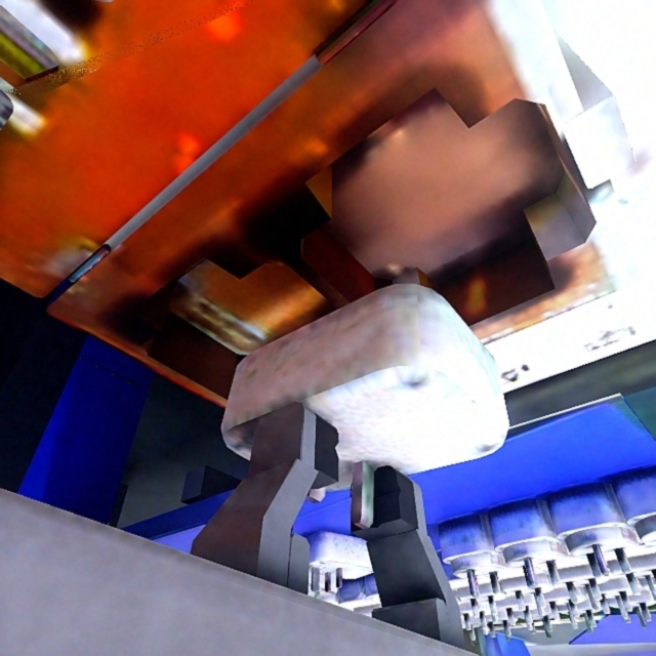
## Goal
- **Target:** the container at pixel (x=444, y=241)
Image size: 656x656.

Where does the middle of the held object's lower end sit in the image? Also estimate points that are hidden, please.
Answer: (360, 363)

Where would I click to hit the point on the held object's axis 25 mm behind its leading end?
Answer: (358, 429)

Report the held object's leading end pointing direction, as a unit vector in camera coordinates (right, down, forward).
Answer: [0.08, -0.75, 0.65]

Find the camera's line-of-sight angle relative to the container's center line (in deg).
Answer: 41

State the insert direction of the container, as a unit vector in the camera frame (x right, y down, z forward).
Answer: [0.01, -0.76, 0.65]

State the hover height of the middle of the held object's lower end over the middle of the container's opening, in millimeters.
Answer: 31.4

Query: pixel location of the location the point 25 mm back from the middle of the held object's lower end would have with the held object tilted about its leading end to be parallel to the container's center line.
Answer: (363, 430)

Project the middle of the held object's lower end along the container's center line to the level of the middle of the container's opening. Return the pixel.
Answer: (357, 296)

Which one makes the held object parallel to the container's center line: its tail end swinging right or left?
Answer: right

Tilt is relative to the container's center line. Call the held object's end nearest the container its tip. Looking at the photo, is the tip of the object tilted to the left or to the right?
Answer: To the right.

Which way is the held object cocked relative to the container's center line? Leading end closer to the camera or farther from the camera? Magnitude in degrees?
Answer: 1 degree farther

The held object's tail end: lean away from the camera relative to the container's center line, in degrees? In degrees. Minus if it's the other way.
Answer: -1

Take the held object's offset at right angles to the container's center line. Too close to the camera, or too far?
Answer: Too far.

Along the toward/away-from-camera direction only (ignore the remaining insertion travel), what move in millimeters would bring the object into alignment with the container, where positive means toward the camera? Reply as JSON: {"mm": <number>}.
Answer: {"mm": 20.1}
